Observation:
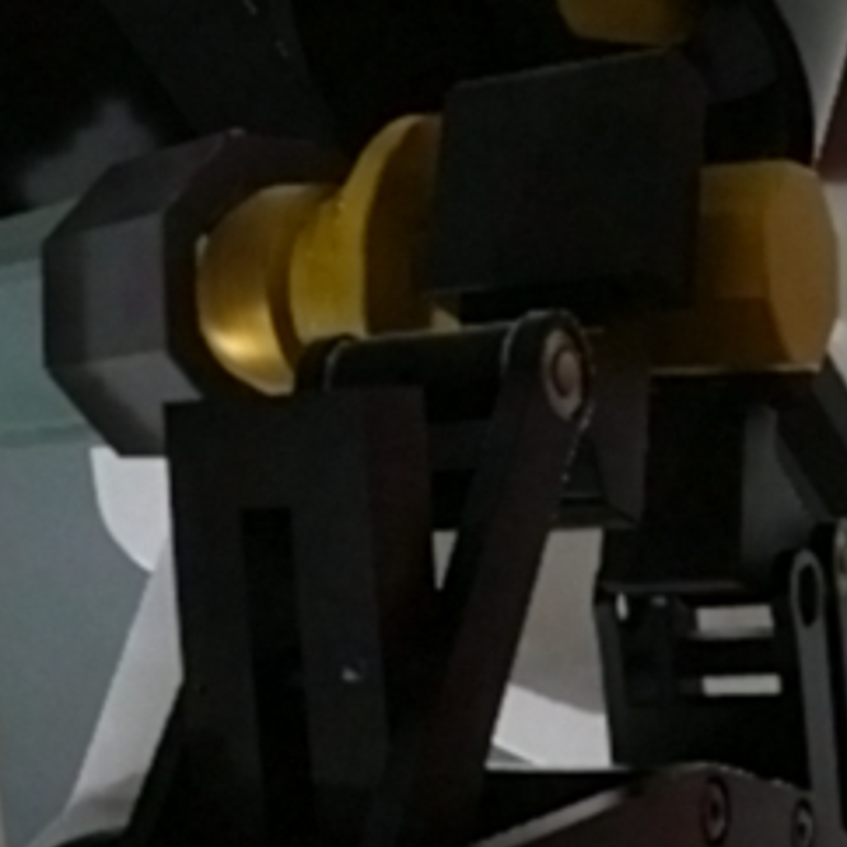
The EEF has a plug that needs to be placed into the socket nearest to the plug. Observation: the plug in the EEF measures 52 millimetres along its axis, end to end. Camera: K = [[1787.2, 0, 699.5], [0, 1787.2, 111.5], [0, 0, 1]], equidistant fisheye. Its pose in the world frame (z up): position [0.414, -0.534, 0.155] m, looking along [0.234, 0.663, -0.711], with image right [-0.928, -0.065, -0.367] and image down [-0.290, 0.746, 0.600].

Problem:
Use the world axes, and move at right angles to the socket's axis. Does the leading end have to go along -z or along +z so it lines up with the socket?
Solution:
-z
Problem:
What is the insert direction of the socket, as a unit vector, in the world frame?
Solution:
[0.82, 0.57, 0.00]
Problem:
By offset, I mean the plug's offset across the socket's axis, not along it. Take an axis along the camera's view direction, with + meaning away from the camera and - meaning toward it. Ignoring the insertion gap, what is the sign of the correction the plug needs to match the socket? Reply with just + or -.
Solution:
+
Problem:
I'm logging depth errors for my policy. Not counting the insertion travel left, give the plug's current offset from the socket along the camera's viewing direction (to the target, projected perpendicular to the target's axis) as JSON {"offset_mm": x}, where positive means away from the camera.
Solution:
{"offset_mm": -7.3}
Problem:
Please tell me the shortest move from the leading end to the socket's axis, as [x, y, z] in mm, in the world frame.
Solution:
[-2.5, 3.6, -5.9]
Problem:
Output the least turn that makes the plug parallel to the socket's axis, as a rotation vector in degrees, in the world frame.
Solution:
[-3, 5, 12]
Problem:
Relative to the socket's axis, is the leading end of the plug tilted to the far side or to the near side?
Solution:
near side
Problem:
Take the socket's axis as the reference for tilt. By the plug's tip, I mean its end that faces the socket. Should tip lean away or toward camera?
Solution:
away
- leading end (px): x=248, y=293
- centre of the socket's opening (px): x=287, y=290
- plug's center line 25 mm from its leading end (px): x=491, y=282
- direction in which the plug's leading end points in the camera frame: [-0.91, 0.09, 0.40]
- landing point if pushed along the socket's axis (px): x=226, y=297
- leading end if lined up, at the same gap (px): x=309, y=286
